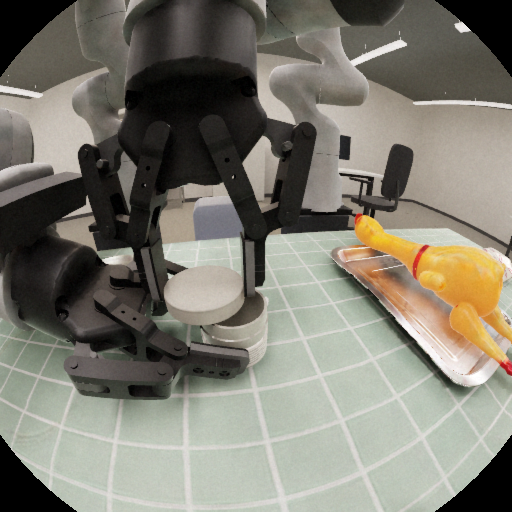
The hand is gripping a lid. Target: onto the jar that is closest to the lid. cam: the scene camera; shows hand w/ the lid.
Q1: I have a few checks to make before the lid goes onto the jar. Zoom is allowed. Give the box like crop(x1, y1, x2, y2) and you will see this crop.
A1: crop(110, 200, 310, 400)
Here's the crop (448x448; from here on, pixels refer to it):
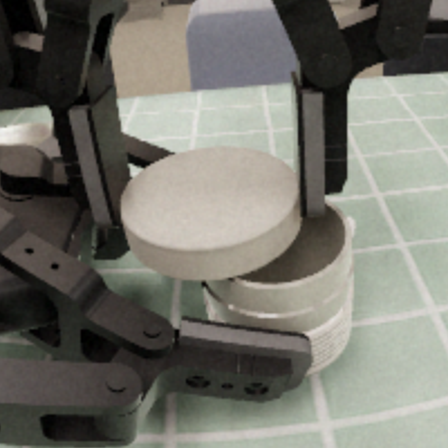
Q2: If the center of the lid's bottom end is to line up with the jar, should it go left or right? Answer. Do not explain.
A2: right
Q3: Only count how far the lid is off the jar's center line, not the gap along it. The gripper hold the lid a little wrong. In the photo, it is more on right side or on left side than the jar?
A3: Left side
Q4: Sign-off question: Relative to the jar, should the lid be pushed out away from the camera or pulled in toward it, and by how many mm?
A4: In toward the camera, 6 mm
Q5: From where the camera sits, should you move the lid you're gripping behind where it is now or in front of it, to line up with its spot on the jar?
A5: In front
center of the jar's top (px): (273, 232)
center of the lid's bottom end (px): (213, 220)
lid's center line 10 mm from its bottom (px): (208, 192)
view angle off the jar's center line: 50.5°
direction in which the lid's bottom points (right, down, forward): [0.01, 0.90, 0.44]
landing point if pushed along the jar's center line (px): (213, 225)
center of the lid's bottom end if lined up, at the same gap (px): (273, 227)
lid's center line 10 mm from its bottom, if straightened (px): (209, 193)
